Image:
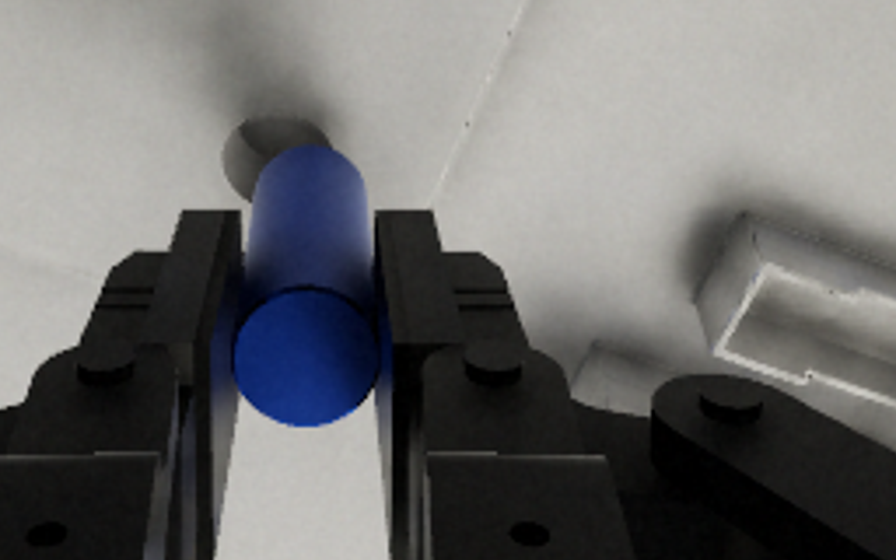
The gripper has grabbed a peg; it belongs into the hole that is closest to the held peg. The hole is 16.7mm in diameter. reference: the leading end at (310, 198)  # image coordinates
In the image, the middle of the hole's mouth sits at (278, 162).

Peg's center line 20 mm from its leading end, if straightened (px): (296, 284)
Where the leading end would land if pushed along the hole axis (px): (315, 166)

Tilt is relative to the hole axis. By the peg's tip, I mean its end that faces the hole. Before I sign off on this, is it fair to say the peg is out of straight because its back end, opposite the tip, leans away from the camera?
No

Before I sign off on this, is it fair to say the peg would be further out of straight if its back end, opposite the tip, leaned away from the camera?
No
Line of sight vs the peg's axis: 20°
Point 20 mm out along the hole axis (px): (261, 241)
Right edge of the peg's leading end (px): (366, 208)
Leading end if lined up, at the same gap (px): (271, 194)

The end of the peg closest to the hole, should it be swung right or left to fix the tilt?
It should be swung right.
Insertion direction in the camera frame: [0.07, -0.38, 0.92]
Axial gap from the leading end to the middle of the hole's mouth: 8.5 mm
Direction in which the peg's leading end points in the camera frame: [-0.01, -0.16, 0.99]
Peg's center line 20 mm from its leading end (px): (308, 252)
